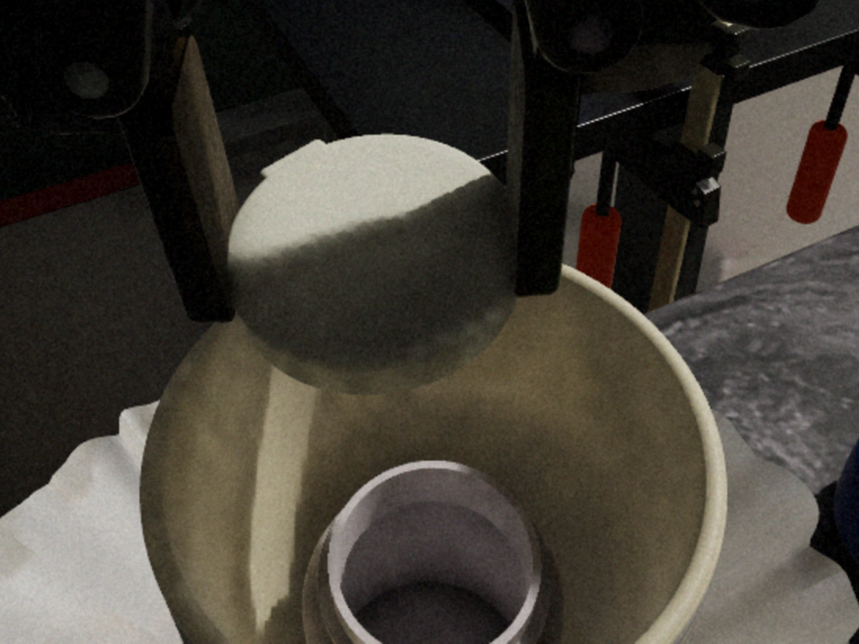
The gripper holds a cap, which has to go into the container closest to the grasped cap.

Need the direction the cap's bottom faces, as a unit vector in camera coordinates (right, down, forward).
[0.07, 0.67, 0.74]

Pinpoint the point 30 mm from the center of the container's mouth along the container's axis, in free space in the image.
[426, 295]

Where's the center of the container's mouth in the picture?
[431, 433]

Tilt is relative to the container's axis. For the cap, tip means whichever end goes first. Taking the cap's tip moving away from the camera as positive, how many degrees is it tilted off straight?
7°

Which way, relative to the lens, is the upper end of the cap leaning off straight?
Toward the lens

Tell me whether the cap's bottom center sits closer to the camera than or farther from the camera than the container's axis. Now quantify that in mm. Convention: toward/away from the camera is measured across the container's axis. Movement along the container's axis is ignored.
17.5 mm farther

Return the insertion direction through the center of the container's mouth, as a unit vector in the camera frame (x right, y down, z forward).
[0.03, 0.76, 0.65]

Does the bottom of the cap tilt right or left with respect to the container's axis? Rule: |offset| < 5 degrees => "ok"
ok

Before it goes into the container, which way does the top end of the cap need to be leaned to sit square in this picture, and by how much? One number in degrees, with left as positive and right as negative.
-3°

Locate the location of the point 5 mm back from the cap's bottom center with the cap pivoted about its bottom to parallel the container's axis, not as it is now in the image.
[375, 245]

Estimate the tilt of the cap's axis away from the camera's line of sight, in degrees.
38

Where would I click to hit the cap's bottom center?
[377, 268]

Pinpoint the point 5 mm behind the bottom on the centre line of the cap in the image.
[373, 248]

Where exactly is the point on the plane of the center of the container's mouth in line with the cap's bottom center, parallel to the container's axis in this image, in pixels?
[384, 345]

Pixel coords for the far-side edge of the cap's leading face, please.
[371, 165]

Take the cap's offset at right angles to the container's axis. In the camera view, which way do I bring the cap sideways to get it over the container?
To the right

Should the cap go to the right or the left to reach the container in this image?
The right
